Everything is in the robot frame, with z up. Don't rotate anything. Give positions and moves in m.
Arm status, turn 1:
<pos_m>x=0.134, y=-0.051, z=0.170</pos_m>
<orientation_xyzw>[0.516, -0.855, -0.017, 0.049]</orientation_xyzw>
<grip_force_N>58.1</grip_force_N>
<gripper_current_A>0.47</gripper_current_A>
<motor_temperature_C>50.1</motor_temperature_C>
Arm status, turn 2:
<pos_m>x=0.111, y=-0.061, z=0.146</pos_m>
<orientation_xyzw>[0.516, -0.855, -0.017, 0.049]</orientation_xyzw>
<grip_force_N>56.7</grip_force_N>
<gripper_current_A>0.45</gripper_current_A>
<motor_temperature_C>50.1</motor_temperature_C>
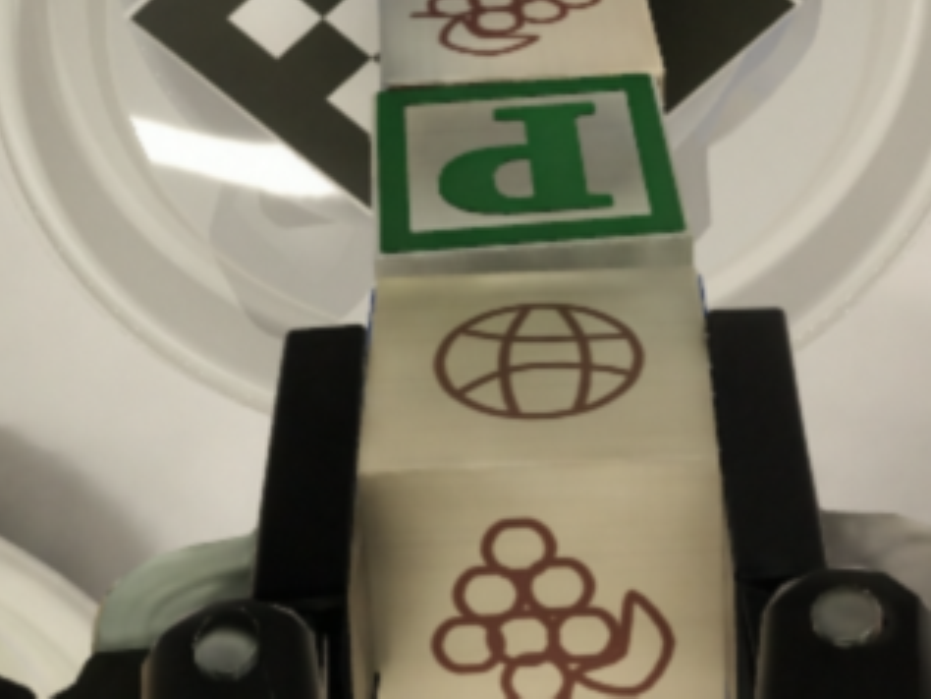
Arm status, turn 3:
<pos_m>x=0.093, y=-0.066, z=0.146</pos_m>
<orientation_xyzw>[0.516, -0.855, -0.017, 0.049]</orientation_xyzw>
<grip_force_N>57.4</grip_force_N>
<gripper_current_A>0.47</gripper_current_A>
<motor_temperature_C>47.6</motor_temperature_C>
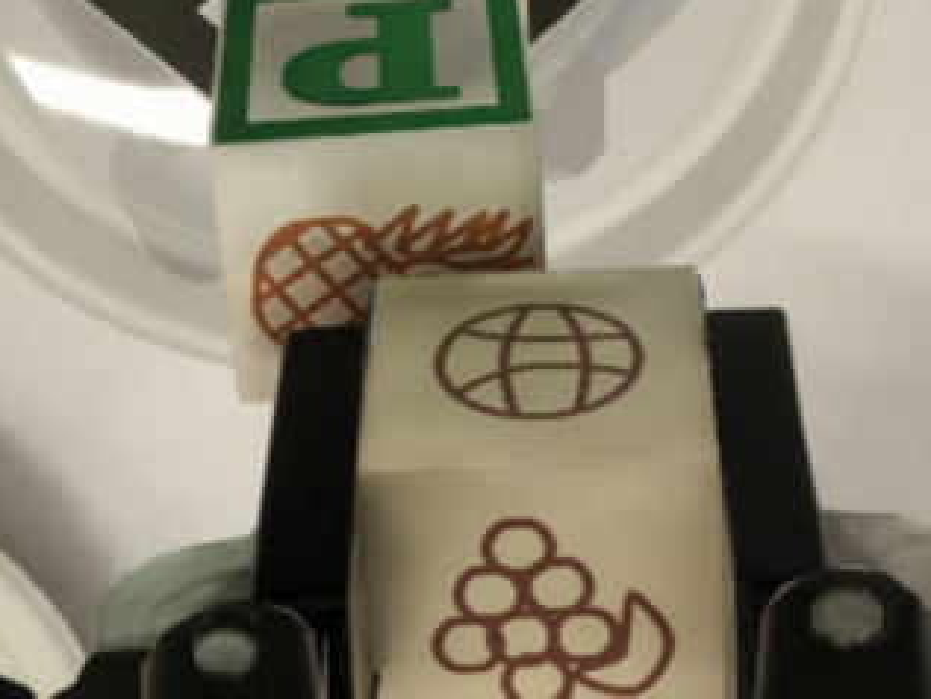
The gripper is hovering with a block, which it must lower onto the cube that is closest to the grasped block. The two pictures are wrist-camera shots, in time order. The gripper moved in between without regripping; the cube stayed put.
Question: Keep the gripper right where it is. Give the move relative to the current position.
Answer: x=0.000, y=0.000, z=0.000

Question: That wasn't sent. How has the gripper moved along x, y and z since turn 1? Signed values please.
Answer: x=-0.041, y=-0.015, z=-0.024
